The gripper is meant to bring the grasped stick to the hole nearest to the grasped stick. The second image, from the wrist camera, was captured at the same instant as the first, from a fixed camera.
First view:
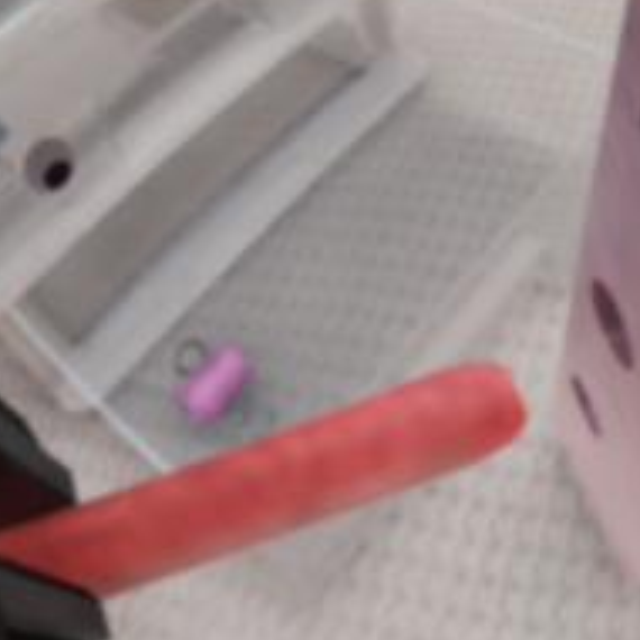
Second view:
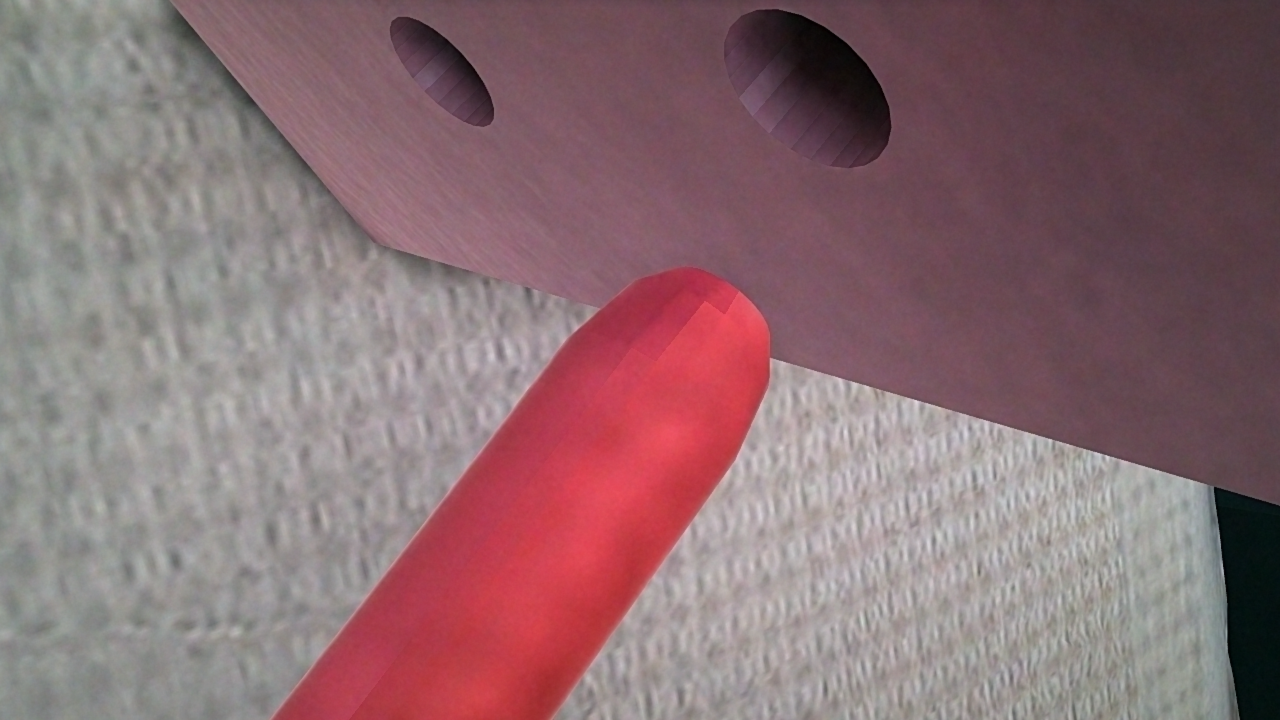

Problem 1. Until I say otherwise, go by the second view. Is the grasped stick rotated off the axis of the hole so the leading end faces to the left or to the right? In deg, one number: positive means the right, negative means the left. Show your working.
Leading end at (718, 309)
30 mm back along its center line: (465, 639)
If it were straight, that would be at (457, 634)
The difference has a component of 9.1 px to the right
At about 15.3 px/mm, that's 9.1 / 15.3 = 0.6 mm
Its rear end leans asin(0.6 / 30) = 1° that way, so its leading end points to the left
=> -1
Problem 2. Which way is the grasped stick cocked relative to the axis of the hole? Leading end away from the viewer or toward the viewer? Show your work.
Leading end at (718, 309)
30 mm back along its center line: (465, 639)
If it were straight, that would be at (457, 634)
The difference has a component of 1.3 px toward the viewer
At about 0.92 px/mm, that's 1.3 / 0.92 = 1.4 mm
Its rear end leans asin(1.4 / 30) = 3° that way, so its leading end points away from the viewer
=> away
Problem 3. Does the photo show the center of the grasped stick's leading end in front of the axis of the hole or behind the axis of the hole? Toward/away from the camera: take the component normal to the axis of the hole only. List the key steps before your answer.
The second view: leading end at (718, 309), hole at (804, 92)
The first view: leading end at (515, 395), hole at (611, 324)
Let g be the gap along the axis, d the offset away from the second view's camera, and s the offset to the right in the second view
s ≈ 5.5 mm
In the second view it looks 15.9 mm out along the axis: 0.82 g + 0.58 d - 0.02 s = 15.9
In the first view it looks 4.6 mm across the axis (down is positive): 0.83 d + 0.56 s = 4.6
Solving: g = 18.2 mm, d = 1.8 mm
=> behind
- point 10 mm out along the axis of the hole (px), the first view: (552, 347)
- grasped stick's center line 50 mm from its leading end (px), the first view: (203, 507)
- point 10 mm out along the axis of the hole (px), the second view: (732, 177)
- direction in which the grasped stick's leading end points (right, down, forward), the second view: [0.57, -0.73, 0.37]
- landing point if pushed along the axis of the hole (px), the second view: (849, 147)
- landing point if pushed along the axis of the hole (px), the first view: (627, 350)
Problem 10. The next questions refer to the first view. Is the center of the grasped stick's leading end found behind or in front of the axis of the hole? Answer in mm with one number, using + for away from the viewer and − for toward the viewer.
-3.5
